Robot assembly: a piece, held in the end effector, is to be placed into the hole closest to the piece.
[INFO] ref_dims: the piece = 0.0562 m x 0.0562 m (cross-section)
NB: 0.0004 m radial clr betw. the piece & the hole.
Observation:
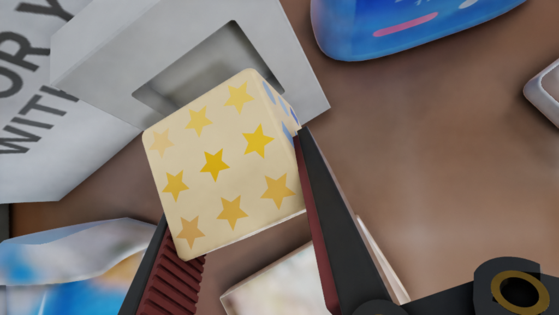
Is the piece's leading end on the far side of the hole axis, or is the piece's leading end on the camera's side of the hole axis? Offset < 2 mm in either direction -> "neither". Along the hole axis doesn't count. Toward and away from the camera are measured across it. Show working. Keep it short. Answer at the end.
Leading end at [225, 117], hole at [218, 93]
Gap along the axis ≈ 15.5 mm
Pushed straight in, it lands at [217, 94]
Its miss has a component of 1.5 px away from the camera
Scale that way ≈ 1.41 px/mm
Offset = 1.5 / 1.41 = 1.1 mm
Answer: neither
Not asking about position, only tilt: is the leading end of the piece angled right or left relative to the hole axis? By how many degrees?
Left, 1°
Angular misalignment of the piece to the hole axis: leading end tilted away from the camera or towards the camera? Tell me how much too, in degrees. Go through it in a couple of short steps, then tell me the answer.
If it were straight, the piece would be seen about 51° from end-on
It's seen about 65° from end-on
Its tail end leans 65 - 51 = 14° away from the camera, so its leading end points towards the camera
Answer: Towards, 14°
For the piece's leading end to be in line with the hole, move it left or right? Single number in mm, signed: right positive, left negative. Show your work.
Leading end at [225, 117], hole at [218, 93]
Gap along the axis ≈ 15.5 mm
Pushed straight in, it lands at [217, 94]
Its miss has a component of 1.2 px left
Scale that way ≈ 1.96 px/mm
Offset = 1.2 / 1.96 = 0.6 mm
Answer: +0.6
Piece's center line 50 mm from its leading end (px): [264, 213]
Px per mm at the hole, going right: 2.0
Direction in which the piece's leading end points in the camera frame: [-0.39, -0.89, 0.23]
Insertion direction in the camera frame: [-0.37, -0.81, 0.46]
